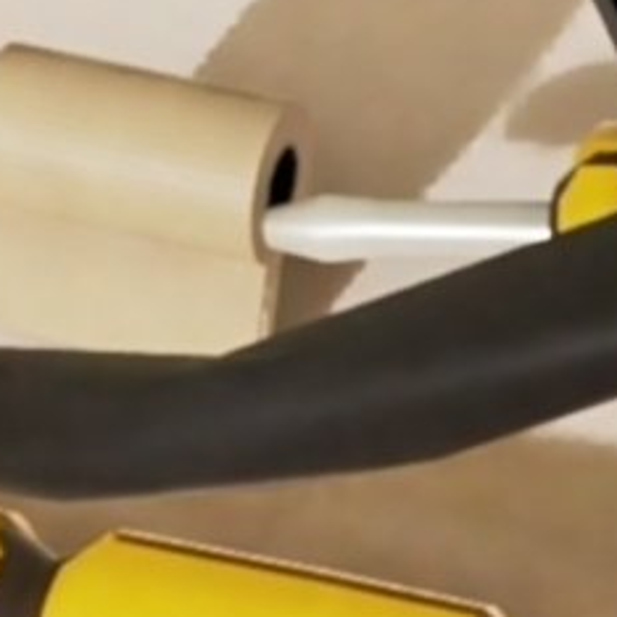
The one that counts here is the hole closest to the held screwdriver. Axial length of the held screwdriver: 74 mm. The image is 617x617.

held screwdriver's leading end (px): (270, 228)

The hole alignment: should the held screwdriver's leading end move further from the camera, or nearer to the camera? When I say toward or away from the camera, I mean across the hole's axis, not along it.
further

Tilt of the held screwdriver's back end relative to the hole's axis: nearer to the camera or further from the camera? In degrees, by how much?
1° nearer

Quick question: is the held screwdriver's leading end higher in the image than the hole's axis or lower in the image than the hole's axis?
lower
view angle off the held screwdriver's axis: 70°
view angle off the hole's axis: 71°
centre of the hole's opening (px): (282, 184)

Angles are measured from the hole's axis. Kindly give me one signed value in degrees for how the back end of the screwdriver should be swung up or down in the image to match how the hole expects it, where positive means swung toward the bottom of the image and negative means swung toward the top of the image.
+12°
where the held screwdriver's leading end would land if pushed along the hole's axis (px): (257, 225)
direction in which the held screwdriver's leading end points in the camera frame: [-0.94, -0.03, 0.35]
